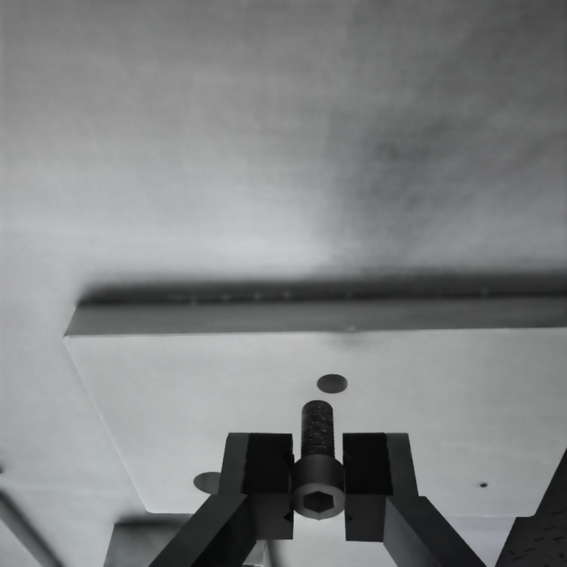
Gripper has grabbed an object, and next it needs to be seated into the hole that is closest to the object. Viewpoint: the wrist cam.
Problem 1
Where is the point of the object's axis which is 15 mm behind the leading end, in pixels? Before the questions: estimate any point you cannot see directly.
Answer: [317, 454]
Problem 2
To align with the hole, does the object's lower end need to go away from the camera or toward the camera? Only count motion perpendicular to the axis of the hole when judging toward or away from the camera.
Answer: away
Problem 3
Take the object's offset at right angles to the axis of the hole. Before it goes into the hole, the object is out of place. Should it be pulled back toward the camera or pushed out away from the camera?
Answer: Pushed out
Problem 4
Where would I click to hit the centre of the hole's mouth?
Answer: [332, 384]
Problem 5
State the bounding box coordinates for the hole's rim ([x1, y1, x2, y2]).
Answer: [317, 374, 347, 393]
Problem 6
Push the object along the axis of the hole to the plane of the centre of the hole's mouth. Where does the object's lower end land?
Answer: [317, 364]
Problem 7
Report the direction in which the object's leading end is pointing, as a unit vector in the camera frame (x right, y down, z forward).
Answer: [0.04, -0.52, 0.85]
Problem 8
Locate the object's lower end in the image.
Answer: [317, 410]
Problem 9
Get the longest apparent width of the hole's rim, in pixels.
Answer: 31
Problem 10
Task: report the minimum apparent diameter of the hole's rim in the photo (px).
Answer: 19
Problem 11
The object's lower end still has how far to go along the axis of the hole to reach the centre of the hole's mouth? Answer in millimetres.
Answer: 15.5 mm
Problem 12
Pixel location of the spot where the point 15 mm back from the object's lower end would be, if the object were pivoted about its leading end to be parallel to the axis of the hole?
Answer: [317, 461]
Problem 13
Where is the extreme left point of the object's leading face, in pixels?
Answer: [301, 410]
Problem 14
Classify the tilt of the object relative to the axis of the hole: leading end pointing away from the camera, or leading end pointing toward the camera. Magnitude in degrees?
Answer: 10 degrees away
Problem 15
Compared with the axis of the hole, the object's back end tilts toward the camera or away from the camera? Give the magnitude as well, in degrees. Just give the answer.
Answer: 10 degrees toward
